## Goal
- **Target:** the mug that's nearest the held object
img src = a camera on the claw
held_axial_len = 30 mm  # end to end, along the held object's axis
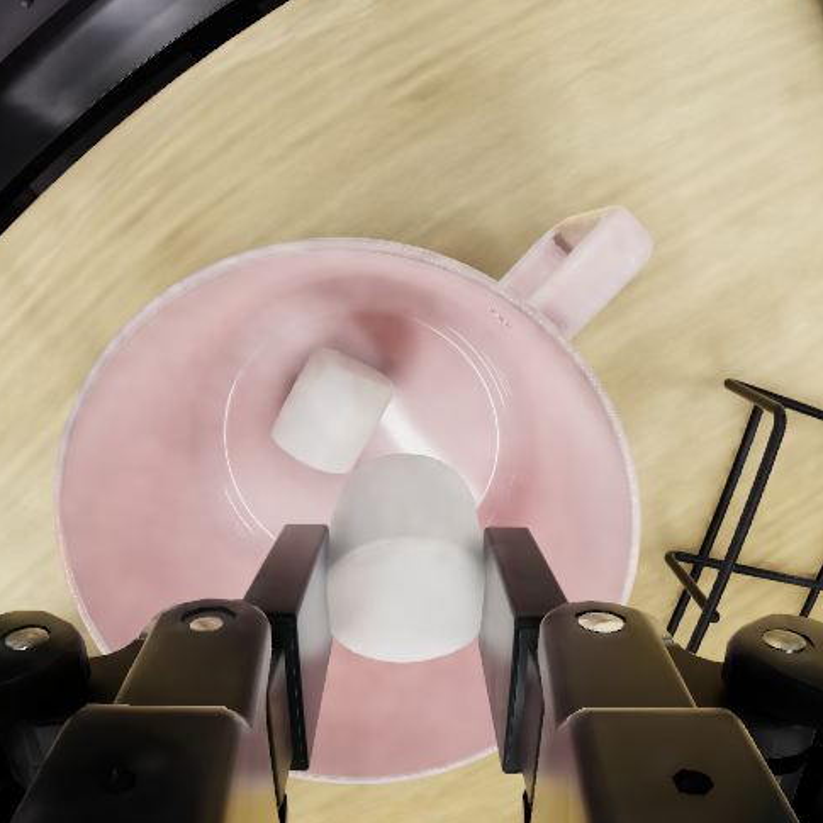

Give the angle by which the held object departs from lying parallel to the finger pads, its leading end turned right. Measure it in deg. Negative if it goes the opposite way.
-2
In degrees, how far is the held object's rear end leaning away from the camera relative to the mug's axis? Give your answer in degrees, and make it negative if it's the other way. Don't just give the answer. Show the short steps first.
Leading end at (403, 509)
20 mm back along its center line: (405, 572)
If it were straight, that would be at (402, 554)
The difference has a component of 18.5 px away from the camera
At about 5.3 px/mm, that's 18.5 / 5.3 = 3.5 mm
Its rear end leans asin(3.5 / 20) = 10° that way, so its leading end points toward the camera
Final answer: 10
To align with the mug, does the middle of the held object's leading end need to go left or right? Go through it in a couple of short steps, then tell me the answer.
Leading end at (403, 509), mug at (337, 555)
Gap along the axis ≈ 2.9 mm
Pushed straight in, it lands at (403, 504)
Its miss has a component of 59.0 px right
Scale that way ≈ 4.94 px/mm
Offset = 59.0 / 4.94 = 11.9 mm
Final answer: left
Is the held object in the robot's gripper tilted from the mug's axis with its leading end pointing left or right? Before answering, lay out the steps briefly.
Leading end at (403, 509)
20 mm back along its center line: (405, 572)
If it were straight, that would be at (402, 554)
The difference has a component of 5.0 px right
At about 5.93 px/mm, that's 5.0 / 5.93 = 0.8 mm
Its rear end leans asin(0.8 / 20) = 2° that way, so its leading end points left
Final answer: left
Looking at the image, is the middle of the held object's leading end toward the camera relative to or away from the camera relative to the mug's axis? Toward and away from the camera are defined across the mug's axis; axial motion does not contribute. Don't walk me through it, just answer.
toward
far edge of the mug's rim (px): (318, 767)
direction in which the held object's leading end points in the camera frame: [-0.06, -0.53, 0.85]
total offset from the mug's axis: 17.7 mm
